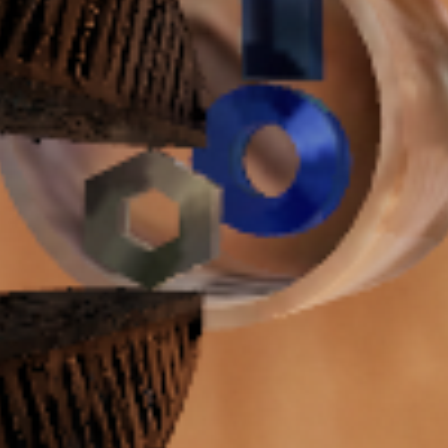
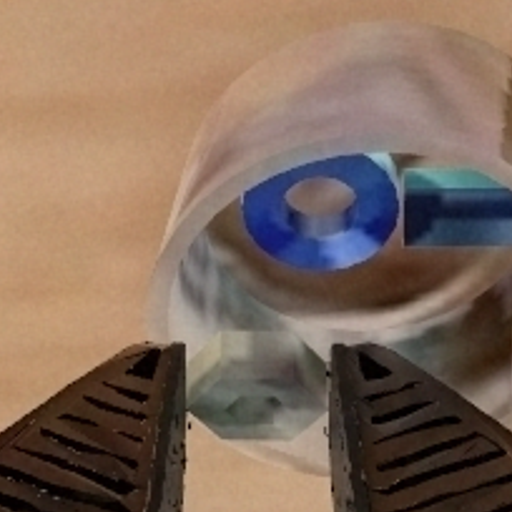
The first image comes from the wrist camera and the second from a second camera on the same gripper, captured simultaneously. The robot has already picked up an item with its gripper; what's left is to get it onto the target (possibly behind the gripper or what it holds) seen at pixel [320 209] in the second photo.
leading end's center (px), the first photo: [158, 218]
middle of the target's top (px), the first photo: [262, 160]
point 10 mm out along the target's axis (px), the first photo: [217, 157]
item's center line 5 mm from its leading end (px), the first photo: [148, 218]
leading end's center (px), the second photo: [257, 363]
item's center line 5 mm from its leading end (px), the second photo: [257, 410]
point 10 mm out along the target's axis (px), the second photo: [321, 270]
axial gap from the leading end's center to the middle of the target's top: 23.0 mm
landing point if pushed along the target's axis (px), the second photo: [260, 214]
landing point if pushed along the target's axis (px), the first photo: [268, 219]
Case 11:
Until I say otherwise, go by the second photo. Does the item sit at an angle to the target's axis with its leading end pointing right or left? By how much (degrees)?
0°
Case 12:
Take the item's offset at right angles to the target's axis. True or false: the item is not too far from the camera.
False
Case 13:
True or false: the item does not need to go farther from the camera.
True
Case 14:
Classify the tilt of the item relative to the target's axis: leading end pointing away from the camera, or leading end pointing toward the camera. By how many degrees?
toward, 18°
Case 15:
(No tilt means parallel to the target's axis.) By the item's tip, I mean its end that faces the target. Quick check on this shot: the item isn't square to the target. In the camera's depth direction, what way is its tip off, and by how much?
Toward the camera, 18°
